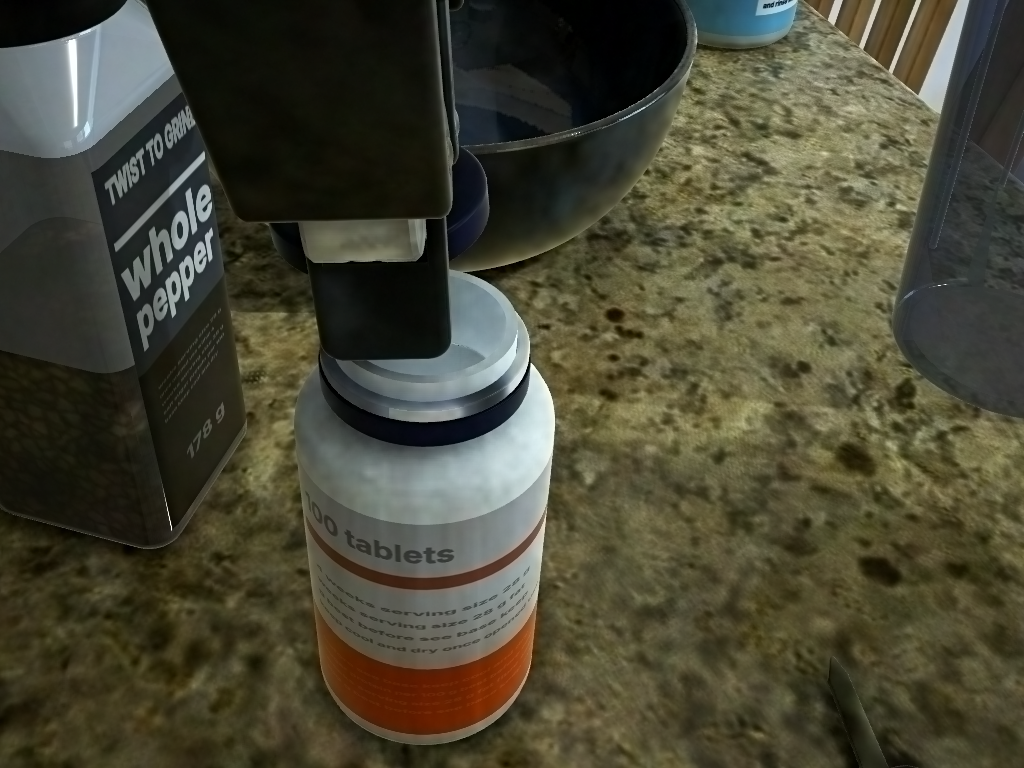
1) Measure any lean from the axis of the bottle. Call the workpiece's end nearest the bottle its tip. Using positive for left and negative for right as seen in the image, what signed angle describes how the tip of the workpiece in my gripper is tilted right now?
-7°
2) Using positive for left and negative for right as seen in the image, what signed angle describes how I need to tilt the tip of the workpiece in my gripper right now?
7°
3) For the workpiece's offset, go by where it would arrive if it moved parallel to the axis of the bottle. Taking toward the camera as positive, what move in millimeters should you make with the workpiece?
12.4 mm
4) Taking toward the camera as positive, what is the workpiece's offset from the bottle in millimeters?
-12.4 mm
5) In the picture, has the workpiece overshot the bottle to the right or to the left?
It has overshot to the left.
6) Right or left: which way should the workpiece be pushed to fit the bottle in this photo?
It should be pushed to the right.
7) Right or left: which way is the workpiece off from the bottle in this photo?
It's off to the left.
